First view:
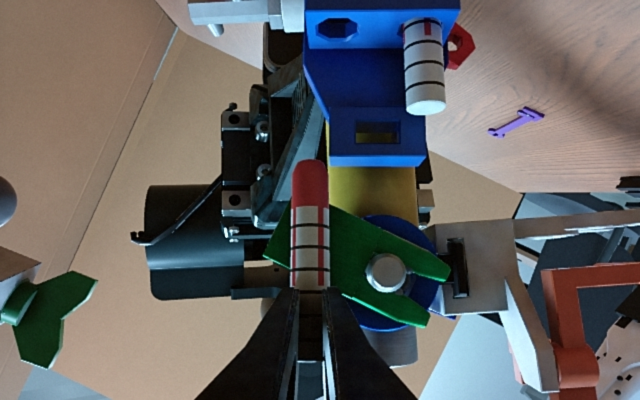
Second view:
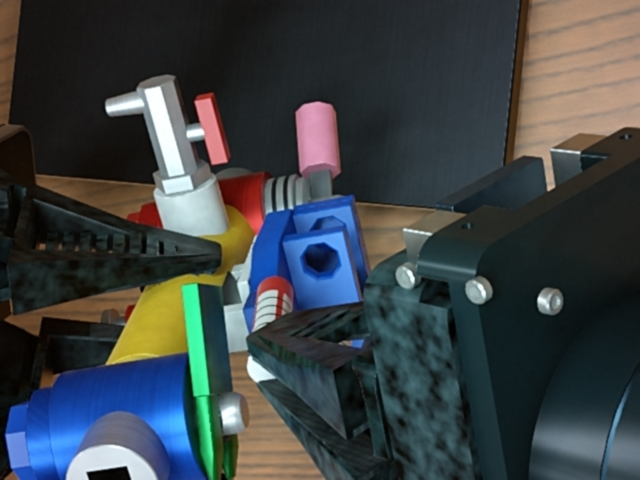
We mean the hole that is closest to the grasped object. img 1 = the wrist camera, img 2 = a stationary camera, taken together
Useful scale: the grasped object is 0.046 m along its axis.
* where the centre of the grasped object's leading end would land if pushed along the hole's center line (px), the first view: (310, 43)

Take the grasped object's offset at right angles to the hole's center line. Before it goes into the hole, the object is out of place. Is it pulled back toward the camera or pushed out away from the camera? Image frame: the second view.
Pulled back

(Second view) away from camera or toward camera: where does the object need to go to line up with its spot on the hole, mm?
away from camera, 2.9 mm
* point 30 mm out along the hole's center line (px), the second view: (306, 306)

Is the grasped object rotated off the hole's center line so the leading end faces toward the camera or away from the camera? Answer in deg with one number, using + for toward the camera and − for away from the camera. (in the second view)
-3
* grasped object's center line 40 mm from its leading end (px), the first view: (310, 332)
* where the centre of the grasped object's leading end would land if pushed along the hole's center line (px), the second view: (292, 241)
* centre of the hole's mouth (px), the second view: (320, 261)
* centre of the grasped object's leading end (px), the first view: (310, 163)
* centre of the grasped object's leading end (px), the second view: (275, 288)
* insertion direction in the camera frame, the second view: [0.12, -0.37, 0.92]
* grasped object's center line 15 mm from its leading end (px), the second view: (273, 312)
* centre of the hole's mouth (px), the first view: (337, 29)

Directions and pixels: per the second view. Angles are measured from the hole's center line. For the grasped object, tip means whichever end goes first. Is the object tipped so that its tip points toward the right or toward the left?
Its tip points toward the left.

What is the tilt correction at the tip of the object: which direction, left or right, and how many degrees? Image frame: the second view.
Right, 5°

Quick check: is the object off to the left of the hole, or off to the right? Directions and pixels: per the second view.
It's off to the left.
